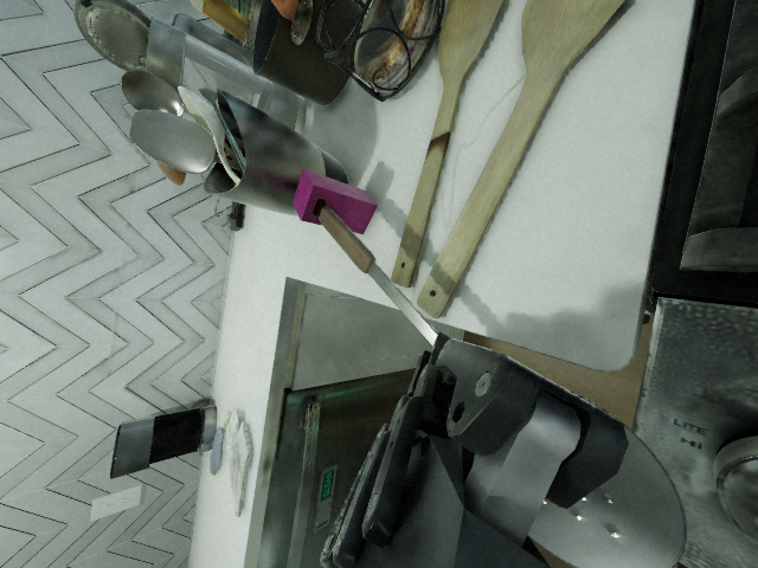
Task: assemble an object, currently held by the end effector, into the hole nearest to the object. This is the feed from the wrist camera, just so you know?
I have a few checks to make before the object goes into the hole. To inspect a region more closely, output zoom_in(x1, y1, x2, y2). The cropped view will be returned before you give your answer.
zoom_in(280, 150, 400, 270)
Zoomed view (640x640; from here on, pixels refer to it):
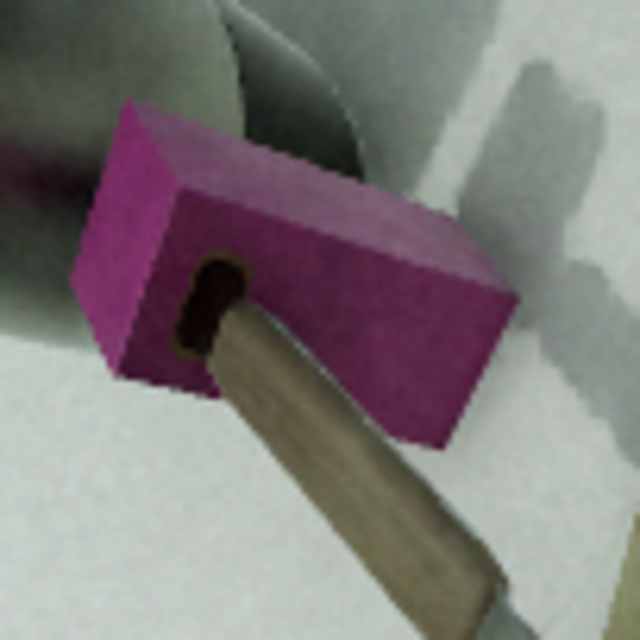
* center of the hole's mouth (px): (211, 307)
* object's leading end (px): (229, 334)
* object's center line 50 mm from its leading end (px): (349, 468)
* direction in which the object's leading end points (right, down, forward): [-0.56, -0.64, 0.53]
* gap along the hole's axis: 3.8 mm
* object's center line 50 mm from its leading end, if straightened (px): (309, 478)
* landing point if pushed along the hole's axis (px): (224, 324)
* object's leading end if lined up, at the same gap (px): (216, 317)
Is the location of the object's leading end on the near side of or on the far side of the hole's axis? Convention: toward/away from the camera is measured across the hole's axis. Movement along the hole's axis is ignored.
far side
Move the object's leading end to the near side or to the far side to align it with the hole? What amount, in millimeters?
near side, 4.8 mm
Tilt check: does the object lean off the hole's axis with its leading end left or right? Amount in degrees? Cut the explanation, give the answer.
left, 8°
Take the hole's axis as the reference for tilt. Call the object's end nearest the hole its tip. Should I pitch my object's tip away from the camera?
Yes.
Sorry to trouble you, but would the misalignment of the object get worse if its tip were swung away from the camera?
No
